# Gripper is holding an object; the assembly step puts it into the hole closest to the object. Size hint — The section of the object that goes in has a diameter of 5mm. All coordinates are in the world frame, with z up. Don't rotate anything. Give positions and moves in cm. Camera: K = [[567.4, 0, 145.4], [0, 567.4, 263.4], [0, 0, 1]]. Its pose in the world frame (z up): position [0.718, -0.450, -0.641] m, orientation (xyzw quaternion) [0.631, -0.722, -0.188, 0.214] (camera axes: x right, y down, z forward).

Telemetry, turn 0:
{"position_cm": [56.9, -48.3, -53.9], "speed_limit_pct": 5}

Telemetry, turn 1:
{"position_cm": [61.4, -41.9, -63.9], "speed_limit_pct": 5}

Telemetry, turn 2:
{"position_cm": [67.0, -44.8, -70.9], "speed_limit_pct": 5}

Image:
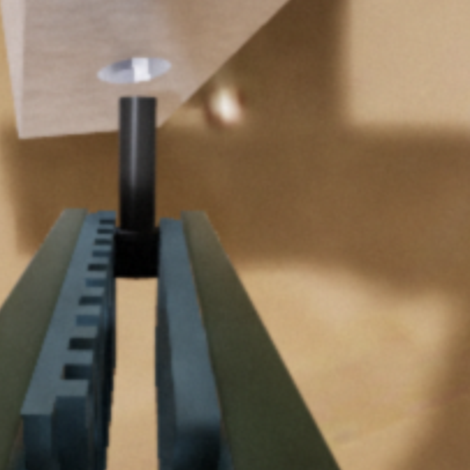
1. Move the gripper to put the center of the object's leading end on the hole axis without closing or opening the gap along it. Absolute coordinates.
[66.9, -44.8, -71.1]

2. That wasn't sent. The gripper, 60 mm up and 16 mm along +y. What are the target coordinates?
[67.0, -43.2, -64.9]

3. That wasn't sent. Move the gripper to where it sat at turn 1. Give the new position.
[61.4, -41.9, -63.9]
